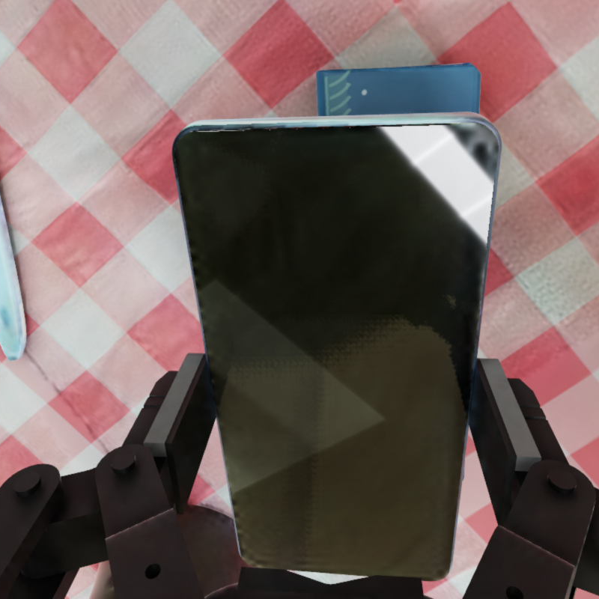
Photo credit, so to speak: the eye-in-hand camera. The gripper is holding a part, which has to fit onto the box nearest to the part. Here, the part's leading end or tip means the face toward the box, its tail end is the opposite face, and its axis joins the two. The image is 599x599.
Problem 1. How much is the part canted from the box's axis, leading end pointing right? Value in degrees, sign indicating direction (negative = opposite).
2

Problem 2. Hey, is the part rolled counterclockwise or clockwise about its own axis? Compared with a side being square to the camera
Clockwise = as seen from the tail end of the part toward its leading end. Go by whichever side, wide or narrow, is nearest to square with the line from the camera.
counterclockwise

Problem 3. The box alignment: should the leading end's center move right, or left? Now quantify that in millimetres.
right, 22 mm

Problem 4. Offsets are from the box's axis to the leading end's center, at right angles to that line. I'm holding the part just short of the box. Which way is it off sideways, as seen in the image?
Left.

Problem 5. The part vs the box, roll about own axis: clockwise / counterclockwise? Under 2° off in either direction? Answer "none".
none

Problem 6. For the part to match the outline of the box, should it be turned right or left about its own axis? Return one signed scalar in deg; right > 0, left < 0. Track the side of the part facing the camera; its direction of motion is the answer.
-1

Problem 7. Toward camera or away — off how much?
8 mm away from the camera.

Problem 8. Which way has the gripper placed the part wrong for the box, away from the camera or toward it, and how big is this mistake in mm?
Away from the camera, 8 mm.

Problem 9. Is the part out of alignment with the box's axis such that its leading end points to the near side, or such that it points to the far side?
near side

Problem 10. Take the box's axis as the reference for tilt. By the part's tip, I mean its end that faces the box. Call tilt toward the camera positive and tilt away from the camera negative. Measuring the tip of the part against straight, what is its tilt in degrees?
+8°
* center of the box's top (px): x=399, y=302
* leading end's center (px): x=338, y=381
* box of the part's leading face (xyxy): [175, 109, 498, 561]
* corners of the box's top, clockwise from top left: x=318, y=70, x=481, y=61, x=463, y=489, x=336, y=487
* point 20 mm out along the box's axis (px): x=406, y=330
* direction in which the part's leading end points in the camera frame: [0.09, -0.40, 0.91]

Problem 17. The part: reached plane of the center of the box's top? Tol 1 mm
no
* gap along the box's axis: 33 mm
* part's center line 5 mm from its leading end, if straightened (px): x=338, y=392
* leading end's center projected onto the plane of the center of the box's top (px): x=338, y=328
